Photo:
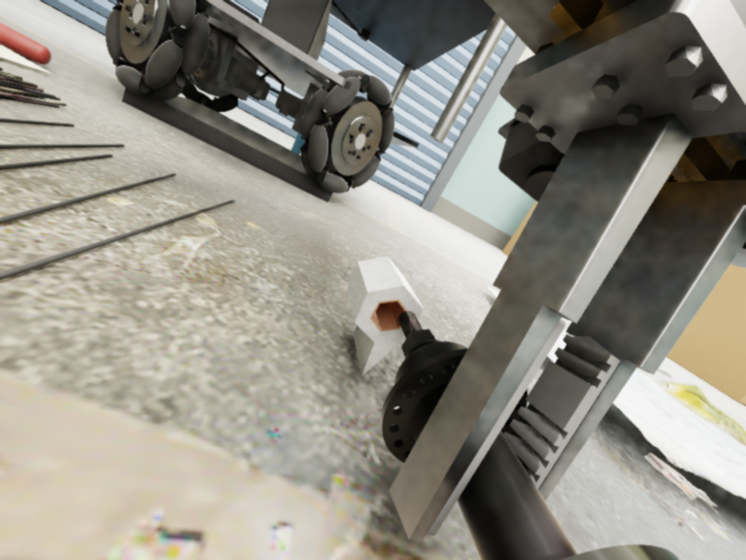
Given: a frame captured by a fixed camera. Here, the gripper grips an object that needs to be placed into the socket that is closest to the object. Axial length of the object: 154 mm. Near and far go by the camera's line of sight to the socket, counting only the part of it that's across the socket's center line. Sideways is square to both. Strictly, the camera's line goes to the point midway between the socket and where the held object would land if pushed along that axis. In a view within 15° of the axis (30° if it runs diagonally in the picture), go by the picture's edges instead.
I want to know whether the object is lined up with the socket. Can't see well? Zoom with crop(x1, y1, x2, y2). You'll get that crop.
crop(340, 280, 470, 410)
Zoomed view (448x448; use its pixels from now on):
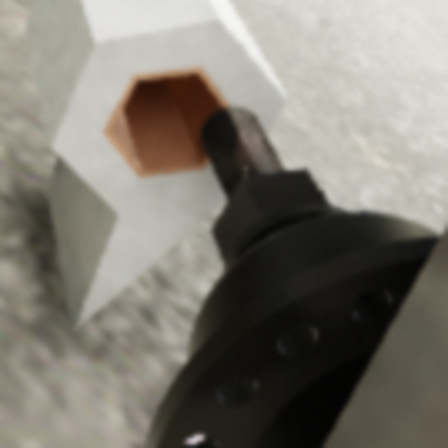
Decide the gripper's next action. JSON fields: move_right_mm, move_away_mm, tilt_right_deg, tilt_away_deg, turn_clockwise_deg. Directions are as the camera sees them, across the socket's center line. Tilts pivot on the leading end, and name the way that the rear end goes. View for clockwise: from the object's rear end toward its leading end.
{"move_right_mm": -6.3, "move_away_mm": -3.3, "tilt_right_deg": 0, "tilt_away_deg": -1, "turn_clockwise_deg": 0}
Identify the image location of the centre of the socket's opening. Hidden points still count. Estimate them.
(170, 123)
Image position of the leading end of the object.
(228, 129)
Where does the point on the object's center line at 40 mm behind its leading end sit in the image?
(337, 345)
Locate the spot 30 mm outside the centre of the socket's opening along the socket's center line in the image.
(229, 270)
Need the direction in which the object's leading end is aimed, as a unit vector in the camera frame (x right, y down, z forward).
[-0.17, -0.40, 0.90]
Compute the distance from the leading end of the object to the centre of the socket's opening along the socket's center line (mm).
1.5 mm
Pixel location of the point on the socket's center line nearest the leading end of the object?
(172, 129)
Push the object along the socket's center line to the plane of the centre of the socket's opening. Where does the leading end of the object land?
(225, 123)
